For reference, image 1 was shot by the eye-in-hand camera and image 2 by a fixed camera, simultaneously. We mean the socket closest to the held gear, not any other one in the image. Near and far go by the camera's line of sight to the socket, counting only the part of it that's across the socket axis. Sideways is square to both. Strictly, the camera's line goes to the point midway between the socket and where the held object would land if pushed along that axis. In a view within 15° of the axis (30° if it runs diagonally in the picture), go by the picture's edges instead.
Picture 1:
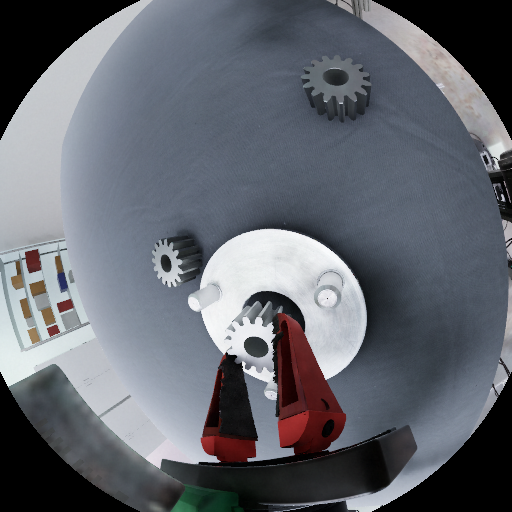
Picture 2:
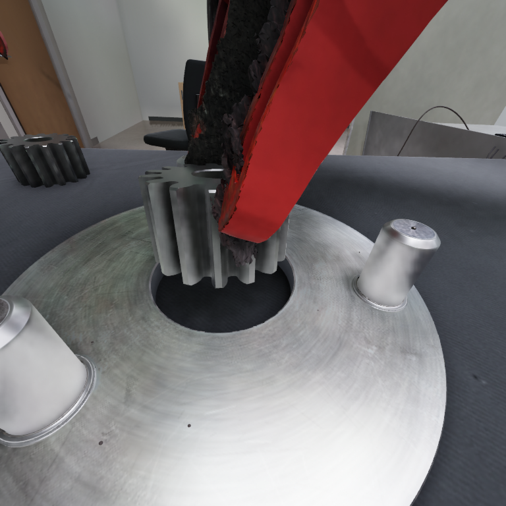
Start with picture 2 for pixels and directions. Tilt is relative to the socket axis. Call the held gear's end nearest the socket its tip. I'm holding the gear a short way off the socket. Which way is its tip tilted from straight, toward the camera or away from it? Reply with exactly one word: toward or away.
toward
